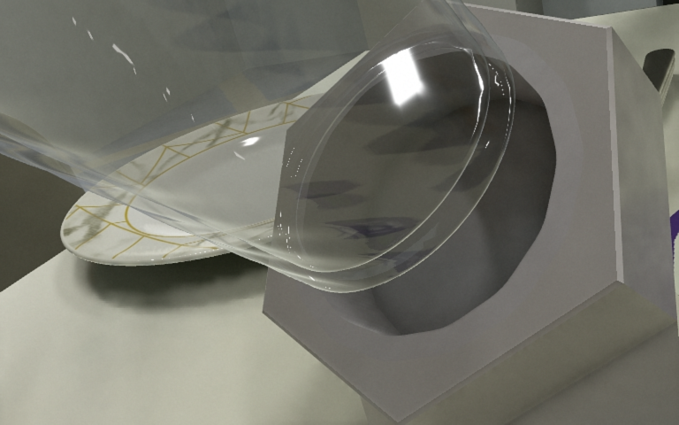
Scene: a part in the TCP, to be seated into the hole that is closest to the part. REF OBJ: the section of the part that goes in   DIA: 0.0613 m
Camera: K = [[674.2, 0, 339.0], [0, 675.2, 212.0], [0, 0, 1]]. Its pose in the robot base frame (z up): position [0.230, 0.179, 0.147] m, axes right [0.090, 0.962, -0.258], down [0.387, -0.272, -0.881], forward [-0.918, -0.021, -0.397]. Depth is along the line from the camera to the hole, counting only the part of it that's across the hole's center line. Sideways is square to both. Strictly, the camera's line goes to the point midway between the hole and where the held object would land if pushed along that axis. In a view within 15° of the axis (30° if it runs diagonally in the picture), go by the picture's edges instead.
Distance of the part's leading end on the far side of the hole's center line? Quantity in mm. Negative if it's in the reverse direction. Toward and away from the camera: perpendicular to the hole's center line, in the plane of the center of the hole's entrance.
-7.6
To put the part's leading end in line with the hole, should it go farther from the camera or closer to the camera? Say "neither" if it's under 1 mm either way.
farther
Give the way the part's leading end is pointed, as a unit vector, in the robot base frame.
[-0.27, 0.52, -0.81]
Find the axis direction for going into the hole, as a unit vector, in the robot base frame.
[-0.46, 0.52, -0.72]
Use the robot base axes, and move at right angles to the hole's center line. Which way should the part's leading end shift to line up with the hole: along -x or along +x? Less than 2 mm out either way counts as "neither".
-x
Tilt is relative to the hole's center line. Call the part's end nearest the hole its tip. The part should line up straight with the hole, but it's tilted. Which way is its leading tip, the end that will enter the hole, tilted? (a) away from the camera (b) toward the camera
b
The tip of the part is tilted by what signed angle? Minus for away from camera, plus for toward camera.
+11°
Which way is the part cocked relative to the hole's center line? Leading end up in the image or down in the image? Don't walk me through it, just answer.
down
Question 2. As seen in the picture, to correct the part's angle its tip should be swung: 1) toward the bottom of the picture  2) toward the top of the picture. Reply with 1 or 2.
2
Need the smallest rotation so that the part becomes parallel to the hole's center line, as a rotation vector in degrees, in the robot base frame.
[2, 10, 6]
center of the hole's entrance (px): [412, 187]
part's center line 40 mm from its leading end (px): [226, 31]
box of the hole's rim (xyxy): [303, 51, 555, 336]
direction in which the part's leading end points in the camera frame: [0.69, 0.46, 0.56]
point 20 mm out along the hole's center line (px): [356, 153]
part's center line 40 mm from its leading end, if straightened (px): [232, 60]
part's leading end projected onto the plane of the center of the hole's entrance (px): [441, 191]
